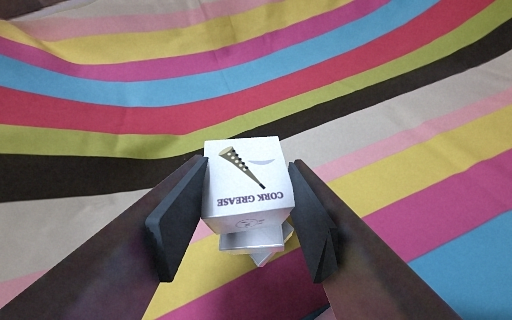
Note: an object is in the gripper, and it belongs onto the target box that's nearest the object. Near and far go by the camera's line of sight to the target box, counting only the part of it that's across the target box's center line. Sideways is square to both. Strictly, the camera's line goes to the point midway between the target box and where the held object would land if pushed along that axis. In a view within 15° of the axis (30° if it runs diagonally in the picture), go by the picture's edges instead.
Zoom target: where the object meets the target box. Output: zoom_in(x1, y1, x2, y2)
zoom_in(170, 120, 340, 290)
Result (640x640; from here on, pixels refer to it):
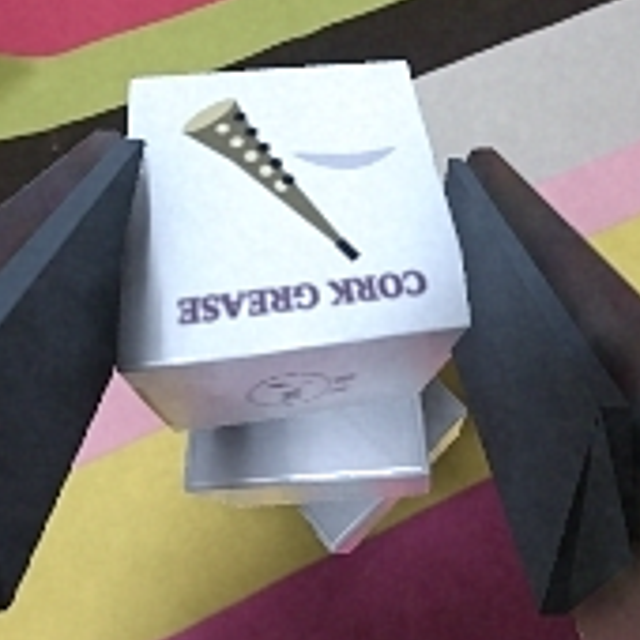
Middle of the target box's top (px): (300, 340)
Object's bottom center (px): (284, 298)
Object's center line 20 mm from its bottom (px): (285, 251)
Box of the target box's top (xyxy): [180, 218, 433, 493]
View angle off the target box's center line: 19.5°
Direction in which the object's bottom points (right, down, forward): [-0.06, 0.57, 0.82]
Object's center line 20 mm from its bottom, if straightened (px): (260, 251)
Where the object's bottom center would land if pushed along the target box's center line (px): (288, 307)
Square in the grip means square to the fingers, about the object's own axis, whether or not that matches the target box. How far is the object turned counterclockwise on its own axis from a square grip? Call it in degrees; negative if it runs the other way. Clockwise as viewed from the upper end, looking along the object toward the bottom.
9.0
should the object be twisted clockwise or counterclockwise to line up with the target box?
clockwise
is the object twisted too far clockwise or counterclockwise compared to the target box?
counterclockwise
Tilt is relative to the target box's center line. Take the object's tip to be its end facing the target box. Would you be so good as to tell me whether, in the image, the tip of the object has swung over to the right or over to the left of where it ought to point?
It has swung 9.6° over to the left.
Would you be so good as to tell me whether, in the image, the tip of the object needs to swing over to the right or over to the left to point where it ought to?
It needs to swing 9.6° over to the right.
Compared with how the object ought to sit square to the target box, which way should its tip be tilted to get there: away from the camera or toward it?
Toward it
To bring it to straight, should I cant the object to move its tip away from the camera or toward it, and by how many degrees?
Tip toward the camera, 5.6°
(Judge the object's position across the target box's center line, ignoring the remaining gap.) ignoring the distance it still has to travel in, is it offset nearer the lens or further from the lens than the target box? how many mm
further from the lens, 6.7 mm
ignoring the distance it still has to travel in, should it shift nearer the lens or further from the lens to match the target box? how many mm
nearer the lens, 6.7 mm
